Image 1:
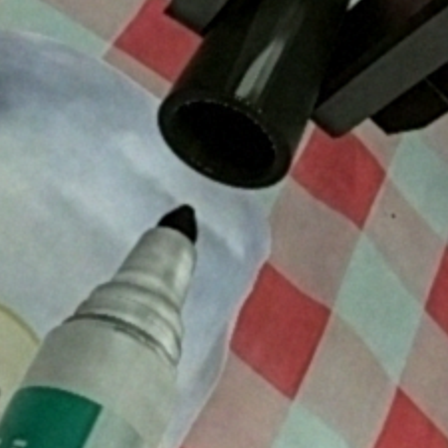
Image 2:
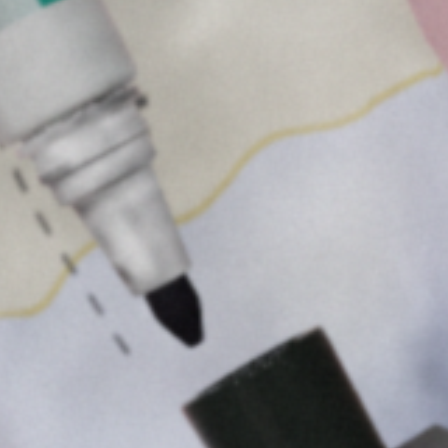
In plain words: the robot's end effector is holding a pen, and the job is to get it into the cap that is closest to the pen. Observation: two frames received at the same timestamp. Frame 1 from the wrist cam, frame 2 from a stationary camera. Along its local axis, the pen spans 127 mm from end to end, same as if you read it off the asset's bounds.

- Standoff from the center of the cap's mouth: 4 mm
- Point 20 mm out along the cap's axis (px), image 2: (144, 188)
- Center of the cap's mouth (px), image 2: (249, 365)
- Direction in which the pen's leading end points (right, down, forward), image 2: [0.45, 0.83, 0.31]

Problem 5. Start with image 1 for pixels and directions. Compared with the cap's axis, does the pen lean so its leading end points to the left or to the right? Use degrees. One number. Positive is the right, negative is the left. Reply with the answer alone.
-1.2
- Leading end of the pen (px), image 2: (196, 344)

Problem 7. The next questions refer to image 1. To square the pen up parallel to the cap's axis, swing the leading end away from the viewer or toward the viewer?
Toward

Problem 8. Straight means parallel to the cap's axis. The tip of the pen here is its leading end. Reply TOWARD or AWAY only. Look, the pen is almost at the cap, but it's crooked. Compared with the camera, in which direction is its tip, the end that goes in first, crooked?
AWAY
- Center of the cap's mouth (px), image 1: (222, 142)
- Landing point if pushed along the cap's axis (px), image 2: (218, 380)
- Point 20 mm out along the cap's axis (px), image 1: (158, 268)
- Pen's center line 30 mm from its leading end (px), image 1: (100, 392)

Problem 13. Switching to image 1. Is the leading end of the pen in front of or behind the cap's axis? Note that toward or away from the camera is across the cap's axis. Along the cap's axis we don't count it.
Behind

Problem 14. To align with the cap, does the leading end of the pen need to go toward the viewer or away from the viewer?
Toward
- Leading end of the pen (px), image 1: (188, 208)
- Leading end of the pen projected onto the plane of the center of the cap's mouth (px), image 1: (200, 184)
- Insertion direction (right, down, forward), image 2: [0.51, 0.85, 0.15]
